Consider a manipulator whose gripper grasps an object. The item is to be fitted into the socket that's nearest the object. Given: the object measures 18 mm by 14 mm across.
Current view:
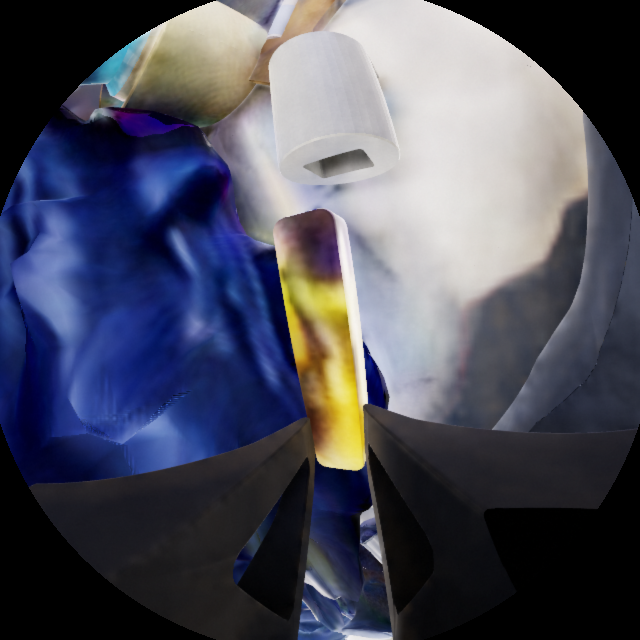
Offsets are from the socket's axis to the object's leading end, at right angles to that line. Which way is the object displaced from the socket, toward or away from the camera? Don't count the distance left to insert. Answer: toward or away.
toward
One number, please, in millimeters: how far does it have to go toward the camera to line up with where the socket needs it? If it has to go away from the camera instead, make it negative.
-7 mm
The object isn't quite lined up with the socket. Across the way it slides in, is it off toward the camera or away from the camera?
toward
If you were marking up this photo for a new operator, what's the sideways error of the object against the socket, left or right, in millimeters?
Left, 12 mm
